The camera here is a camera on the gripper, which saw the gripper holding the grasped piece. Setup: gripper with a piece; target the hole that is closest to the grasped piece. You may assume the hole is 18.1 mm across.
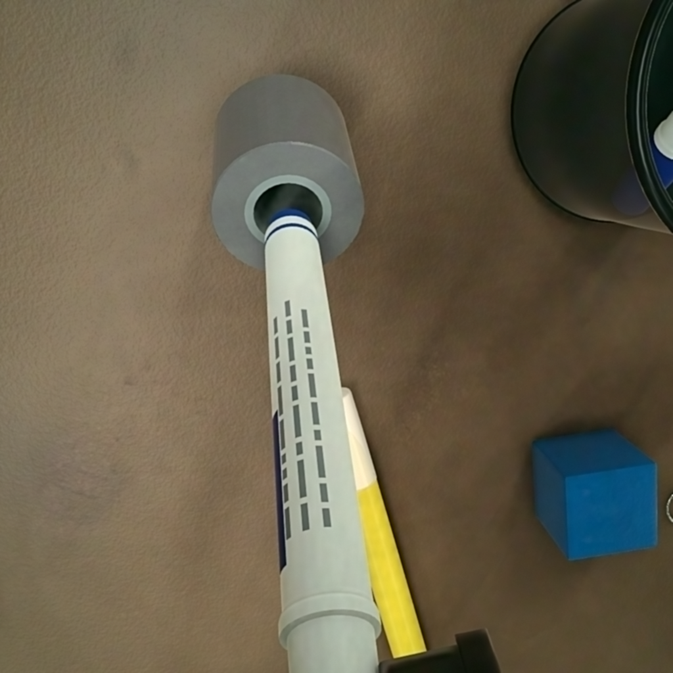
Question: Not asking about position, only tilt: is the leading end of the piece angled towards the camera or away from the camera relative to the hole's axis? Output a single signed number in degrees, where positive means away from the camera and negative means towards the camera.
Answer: 0.9
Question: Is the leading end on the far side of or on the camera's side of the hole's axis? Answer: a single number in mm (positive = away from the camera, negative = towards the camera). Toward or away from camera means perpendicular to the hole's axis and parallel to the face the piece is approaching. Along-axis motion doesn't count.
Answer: 3
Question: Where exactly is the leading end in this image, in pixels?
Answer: (289, 227)
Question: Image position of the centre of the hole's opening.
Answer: (288, 213)
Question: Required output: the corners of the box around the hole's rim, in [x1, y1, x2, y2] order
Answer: [253, 183, 322, 242]
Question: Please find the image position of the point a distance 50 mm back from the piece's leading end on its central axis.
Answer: (303, 360)
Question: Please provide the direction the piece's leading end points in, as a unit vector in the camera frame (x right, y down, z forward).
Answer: [-0.10, -0.67, 0.74]
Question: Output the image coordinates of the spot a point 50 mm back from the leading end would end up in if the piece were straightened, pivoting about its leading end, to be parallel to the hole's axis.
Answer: (303, 362)
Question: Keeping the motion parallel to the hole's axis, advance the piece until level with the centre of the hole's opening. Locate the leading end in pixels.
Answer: (289, 221)
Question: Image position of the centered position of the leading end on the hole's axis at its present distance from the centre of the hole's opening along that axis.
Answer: (288, 219)
